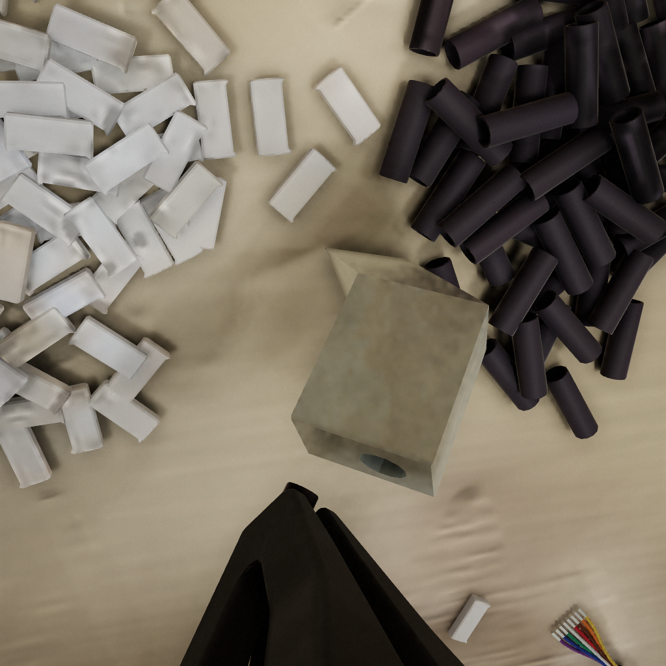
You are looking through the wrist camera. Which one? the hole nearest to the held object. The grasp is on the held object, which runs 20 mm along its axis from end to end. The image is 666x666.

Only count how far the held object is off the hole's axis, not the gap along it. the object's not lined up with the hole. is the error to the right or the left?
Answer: to the left

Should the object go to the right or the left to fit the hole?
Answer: It should go to the right.

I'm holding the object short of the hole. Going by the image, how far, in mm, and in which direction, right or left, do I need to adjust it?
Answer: 11.5 mm, right

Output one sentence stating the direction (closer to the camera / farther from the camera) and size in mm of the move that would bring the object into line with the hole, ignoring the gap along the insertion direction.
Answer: Move it 15.3 mm closer to the camera.

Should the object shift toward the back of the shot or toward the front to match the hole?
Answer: Toward the front

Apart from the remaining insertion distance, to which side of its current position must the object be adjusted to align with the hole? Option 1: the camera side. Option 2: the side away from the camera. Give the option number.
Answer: 1

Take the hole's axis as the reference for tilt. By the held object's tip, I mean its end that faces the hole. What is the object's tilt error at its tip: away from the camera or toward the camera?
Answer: The tip is off by 4° toward the camera.

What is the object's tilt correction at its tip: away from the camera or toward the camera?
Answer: The tip needs 4° away from the camera.

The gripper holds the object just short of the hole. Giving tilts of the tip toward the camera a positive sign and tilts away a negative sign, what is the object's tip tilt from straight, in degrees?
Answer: +4°
